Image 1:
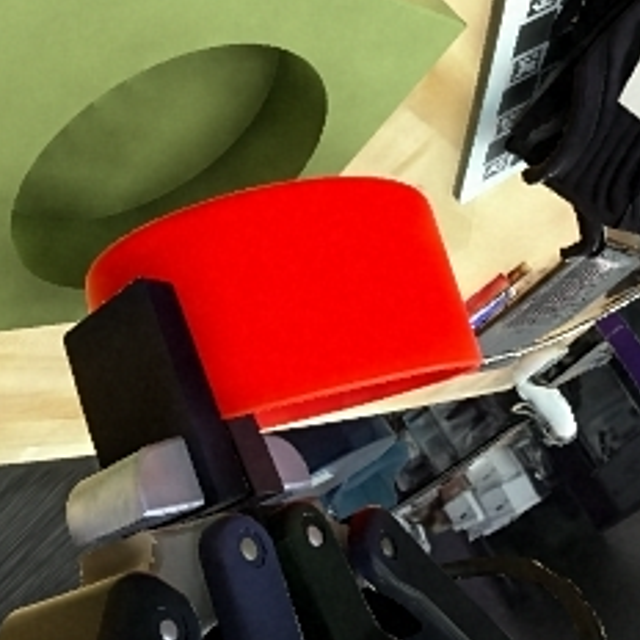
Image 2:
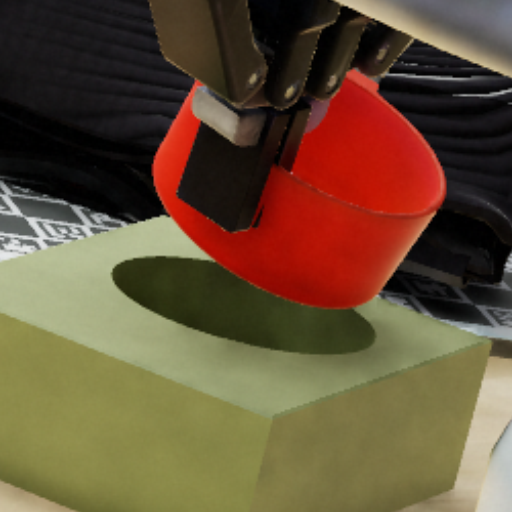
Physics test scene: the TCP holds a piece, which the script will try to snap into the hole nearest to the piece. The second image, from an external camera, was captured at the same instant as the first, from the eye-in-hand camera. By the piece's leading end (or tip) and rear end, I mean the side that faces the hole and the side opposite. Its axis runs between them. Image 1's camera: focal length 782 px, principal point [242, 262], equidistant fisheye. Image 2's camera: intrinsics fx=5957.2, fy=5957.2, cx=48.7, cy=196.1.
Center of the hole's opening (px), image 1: [177, 181]
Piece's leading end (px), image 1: [257, 242]
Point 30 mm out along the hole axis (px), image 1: [247, 295]
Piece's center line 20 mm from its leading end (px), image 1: [280, 338]
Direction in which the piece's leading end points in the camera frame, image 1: [-0.22, -0.94, 0.25]
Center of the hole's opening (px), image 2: [243, 304]
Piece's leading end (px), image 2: [264, 228]
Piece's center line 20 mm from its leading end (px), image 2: [299, 171]
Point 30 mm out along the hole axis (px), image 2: [270, 200]
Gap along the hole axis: 19.7 mm
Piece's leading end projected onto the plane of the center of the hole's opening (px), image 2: [247, 296]
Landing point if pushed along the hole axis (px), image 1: [211, 171]
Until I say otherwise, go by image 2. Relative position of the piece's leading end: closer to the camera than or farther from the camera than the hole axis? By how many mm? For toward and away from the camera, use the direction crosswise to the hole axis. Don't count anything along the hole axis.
8.3 mm farther
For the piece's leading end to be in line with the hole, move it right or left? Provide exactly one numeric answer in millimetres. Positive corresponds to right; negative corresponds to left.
-0.4
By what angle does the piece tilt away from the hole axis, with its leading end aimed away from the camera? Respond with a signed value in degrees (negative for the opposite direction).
12
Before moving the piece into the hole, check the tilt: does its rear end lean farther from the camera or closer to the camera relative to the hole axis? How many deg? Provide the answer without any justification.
12° closer
